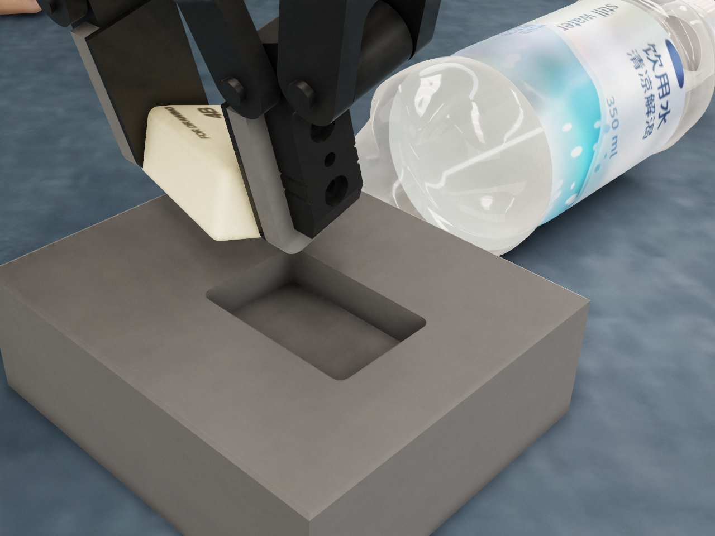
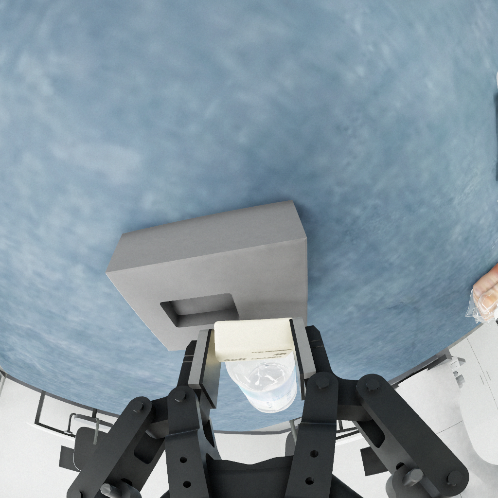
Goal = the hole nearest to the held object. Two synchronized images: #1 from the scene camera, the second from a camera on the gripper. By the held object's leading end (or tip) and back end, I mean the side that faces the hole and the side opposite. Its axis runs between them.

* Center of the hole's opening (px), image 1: [314, 308]
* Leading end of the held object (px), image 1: [226, 201]
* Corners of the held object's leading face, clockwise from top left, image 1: [137, 169], [237, 165], [321, 235], [213, 245]
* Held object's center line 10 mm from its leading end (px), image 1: [232, 159]
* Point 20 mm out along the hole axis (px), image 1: [314, 227]
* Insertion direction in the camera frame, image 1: [-0.03, 0.83, 0.56]
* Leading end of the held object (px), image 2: [252, 327]
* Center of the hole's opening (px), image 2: [200, 312]
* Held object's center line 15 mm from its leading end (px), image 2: [255, 354]
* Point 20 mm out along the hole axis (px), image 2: [199, 342]
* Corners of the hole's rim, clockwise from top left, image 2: [158, 302], [230, 292], [240, 320], [176, 327]
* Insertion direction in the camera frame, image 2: [-0.07, -0.66, 0.75]
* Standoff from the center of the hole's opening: 13.7 mm
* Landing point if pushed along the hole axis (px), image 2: [250, 306]
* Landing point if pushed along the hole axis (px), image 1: [229, 253]

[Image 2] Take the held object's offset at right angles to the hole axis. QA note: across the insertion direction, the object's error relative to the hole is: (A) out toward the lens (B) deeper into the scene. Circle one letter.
A

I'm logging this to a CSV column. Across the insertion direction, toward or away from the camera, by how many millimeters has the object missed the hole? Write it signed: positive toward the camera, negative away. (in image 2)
5.3

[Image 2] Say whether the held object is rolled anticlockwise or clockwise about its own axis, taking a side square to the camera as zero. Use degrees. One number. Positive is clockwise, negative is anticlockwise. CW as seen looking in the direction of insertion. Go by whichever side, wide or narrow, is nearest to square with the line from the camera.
+9

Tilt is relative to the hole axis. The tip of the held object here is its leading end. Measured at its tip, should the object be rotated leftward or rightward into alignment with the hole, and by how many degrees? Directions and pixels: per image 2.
Rightward, 2°

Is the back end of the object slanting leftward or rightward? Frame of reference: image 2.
It slants rightward.

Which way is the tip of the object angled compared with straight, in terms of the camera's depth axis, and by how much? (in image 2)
Toward the camera, 12°

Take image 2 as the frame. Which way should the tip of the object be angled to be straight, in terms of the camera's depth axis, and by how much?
Away from the camera, 12°

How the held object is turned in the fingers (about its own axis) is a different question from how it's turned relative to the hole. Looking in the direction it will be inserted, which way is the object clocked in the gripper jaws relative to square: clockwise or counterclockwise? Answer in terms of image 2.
Clockwise

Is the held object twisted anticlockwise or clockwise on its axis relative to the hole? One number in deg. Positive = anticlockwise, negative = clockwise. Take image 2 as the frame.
-15

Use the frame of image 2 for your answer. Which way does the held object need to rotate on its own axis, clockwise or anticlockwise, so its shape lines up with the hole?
Anticlockwise

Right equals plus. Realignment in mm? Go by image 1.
18.3 mm

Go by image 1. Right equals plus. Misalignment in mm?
-18.3 mm
